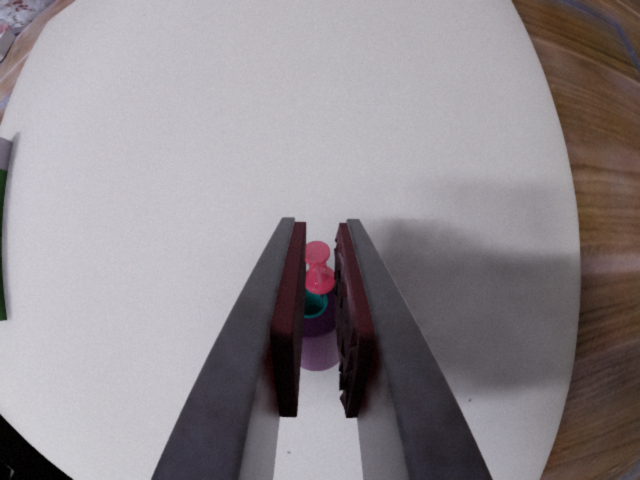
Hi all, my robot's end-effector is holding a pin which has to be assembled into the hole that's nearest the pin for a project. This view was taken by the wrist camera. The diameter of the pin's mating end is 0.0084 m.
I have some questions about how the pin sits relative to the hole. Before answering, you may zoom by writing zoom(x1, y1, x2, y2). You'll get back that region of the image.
zoom(270, 240, 380, 350)
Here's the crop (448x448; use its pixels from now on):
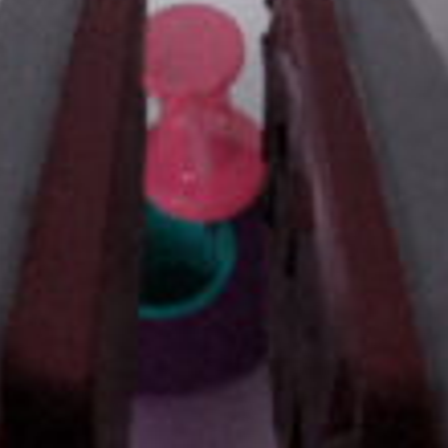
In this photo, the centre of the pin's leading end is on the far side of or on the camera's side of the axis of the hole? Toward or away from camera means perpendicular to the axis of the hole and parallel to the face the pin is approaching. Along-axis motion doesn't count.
camera's side
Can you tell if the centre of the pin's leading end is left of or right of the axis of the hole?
right
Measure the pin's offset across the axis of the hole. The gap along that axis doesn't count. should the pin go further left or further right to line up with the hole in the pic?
further left
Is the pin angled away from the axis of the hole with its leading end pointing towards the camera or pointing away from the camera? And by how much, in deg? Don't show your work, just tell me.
0°
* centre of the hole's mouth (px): (160, 252)
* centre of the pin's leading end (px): (214, 245)
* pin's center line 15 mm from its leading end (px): (197, 129)
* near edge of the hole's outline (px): (167, 307)
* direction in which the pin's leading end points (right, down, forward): [0.08, 0.67, 0.73]
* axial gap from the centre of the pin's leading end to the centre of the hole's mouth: 0.13 cm
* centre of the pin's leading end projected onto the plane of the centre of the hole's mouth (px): (215, 253)
